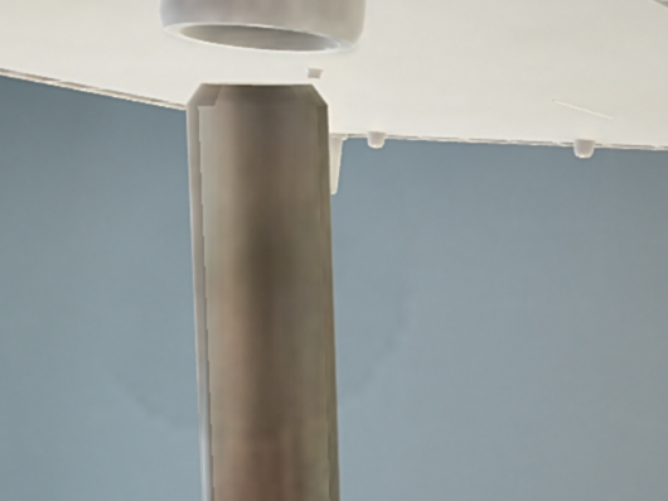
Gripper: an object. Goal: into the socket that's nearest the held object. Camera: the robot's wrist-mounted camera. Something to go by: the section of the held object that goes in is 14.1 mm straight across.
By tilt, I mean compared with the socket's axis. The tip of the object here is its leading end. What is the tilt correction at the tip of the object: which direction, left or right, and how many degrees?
Right, 6°
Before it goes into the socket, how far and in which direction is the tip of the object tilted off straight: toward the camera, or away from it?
12° toward the camera
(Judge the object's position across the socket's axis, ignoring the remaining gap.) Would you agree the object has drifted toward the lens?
Yes
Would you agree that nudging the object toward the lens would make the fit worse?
Yes
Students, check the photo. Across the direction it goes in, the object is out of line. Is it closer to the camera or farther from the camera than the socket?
Closer
